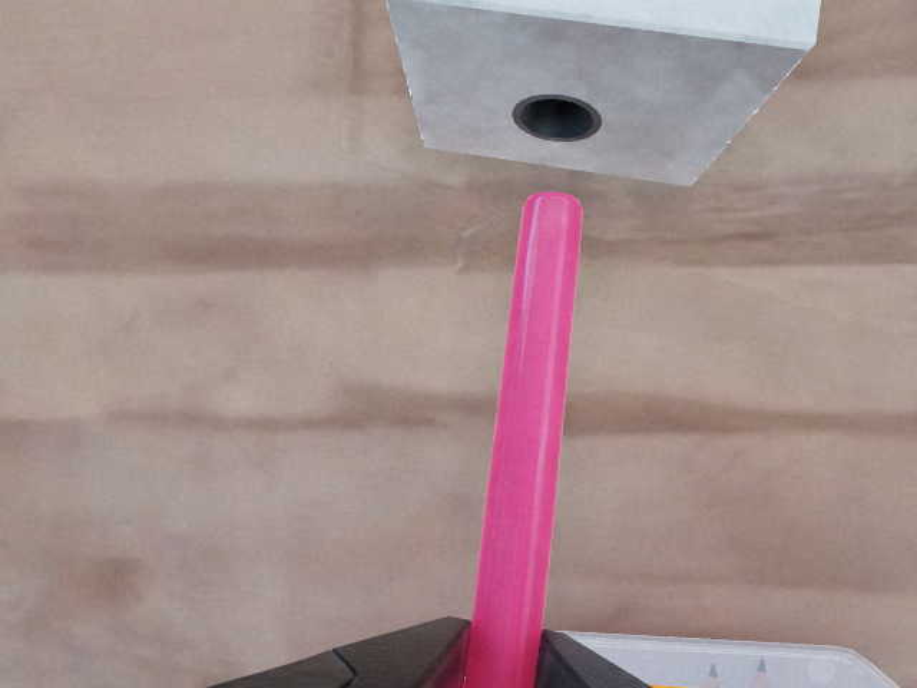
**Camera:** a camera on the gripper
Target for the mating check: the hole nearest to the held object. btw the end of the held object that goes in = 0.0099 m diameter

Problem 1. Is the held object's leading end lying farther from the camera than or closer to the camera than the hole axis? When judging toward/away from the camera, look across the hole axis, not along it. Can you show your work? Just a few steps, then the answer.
Leading end at [553, 201], hole at [556, 119]
Gap along the axis ≈ 14.1 mm
Pushed straight in, it lands at [567, 118]
Its miss has a component of 2.9 px closer to the camera
Scale that way ≈ 3.26 px/mm
Offset = 2.9 / 3.26 = 0.9 mm
Final answer: Closer
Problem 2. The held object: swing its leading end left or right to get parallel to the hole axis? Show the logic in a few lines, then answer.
Leading end at [553, 201]
50 mm back along its center line: [518, 522]
If it were straight, that would be at [498, 519]
The difference has a component of 19.8 px right
At about 6.76 px/mm, that's 19.8 / 6.76 = 2.9 mm
Its rear end leans asin(2.9 / 50) = 3° that way, so its leading end points left
Final answer: Right
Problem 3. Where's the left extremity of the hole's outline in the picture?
[519, 115]
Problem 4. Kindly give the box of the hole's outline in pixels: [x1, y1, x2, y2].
[519, 99, 593, 138]
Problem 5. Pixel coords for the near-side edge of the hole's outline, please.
[559, 99]
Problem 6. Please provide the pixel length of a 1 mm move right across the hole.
6.2
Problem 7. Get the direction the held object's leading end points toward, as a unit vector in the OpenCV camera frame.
[0.12, -0.99, 0.10]
